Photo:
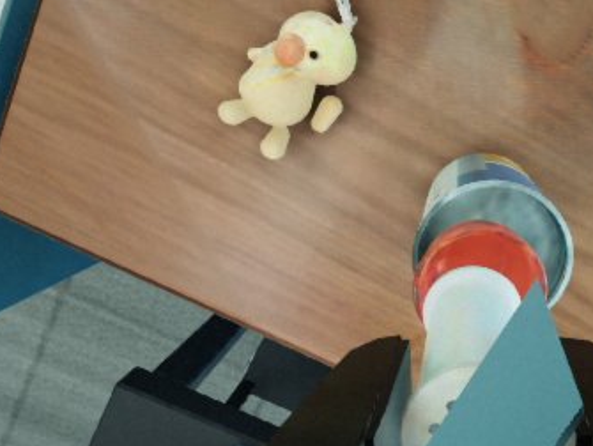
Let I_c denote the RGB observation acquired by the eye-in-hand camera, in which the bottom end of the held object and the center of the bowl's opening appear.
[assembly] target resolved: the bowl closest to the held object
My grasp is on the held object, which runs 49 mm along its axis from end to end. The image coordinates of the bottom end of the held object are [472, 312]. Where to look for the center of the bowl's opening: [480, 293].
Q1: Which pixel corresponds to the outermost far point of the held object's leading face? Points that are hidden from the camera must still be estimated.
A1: [476, 356]
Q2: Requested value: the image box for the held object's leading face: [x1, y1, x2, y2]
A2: [423, 266, 521, 355]
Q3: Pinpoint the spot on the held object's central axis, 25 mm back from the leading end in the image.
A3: [474, 361]
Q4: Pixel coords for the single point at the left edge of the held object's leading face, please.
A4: [423, 316]
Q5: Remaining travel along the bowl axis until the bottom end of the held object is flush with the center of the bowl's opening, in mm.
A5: 22 mm
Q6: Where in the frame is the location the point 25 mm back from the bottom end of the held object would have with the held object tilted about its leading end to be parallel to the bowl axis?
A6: [476, 363]
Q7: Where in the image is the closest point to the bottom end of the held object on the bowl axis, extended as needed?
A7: [484, 326]
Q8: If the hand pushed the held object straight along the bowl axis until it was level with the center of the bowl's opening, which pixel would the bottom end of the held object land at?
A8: [470, 281]
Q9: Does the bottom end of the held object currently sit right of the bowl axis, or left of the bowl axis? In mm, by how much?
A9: left, 3 mm
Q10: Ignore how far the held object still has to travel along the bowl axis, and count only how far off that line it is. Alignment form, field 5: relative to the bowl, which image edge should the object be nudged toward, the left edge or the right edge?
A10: Right edge
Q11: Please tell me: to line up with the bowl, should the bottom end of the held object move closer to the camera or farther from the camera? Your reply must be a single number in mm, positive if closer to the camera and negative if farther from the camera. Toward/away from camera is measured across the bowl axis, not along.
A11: -5
